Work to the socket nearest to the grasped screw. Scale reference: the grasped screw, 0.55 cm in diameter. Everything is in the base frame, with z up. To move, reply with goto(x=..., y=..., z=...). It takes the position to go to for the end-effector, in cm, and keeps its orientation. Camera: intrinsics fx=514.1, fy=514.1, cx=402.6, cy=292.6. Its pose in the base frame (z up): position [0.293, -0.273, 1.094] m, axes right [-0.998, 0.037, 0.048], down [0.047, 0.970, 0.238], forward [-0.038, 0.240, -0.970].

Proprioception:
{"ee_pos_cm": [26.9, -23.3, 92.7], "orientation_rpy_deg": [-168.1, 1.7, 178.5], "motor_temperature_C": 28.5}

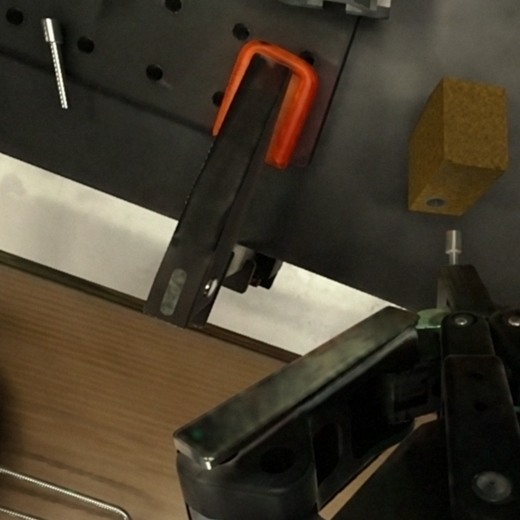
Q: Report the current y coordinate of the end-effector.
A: -23.3 cm

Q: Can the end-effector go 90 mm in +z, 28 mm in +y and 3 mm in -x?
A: goto(x=26.6, y=-20.5, z=101.7)
